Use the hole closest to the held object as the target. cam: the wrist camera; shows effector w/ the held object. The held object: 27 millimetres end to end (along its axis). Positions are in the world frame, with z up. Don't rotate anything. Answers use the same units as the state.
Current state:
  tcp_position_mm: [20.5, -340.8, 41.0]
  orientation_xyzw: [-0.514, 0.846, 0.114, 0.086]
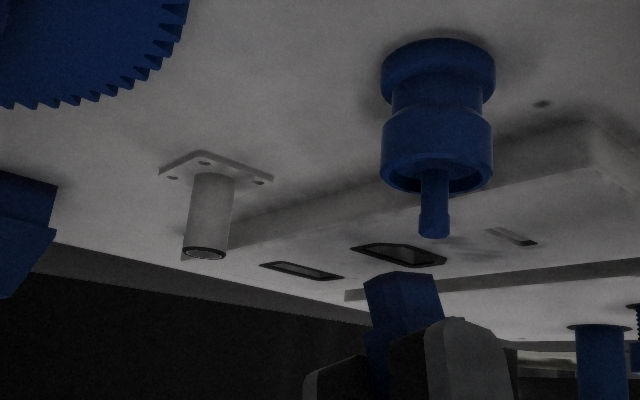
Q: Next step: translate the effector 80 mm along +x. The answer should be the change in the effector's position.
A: [80.0, 0.0, 0.0]
